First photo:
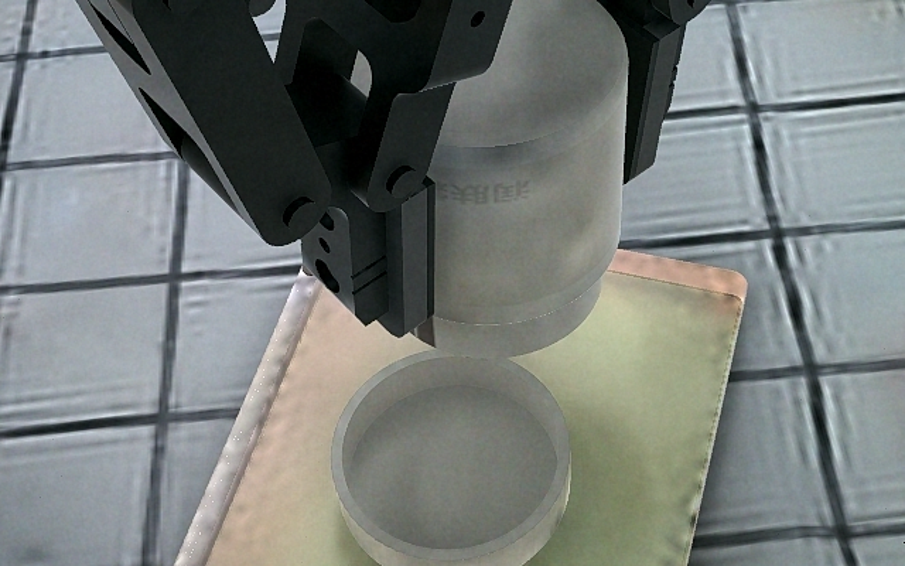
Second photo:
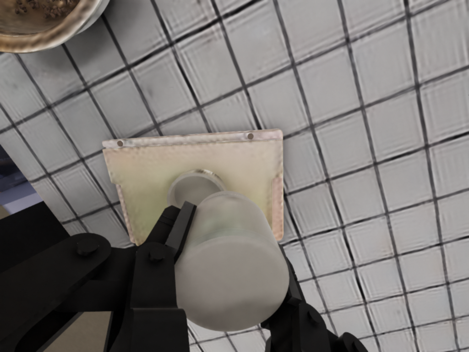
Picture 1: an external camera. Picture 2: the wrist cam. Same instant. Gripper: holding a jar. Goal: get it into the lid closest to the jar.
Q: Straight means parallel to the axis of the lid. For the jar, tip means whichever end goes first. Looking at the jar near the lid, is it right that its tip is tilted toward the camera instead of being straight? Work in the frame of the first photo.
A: Yes

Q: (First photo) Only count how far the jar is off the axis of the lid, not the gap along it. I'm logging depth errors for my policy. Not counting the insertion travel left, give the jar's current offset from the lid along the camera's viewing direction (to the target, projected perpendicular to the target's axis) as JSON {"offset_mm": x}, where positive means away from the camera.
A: {"offset_mm": 22.6}

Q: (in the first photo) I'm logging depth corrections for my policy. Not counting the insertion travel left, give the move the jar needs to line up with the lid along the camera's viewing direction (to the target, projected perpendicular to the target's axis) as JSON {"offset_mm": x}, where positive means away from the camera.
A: {"offset_mm": -22.6}

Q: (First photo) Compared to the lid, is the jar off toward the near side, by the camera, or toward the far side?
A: Toward the far side, 22.6 mm.

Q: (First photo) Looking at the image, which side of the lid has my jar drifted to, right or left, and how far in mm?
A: Right, 11.6 mm

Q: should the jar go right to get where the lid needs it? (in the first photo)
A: no
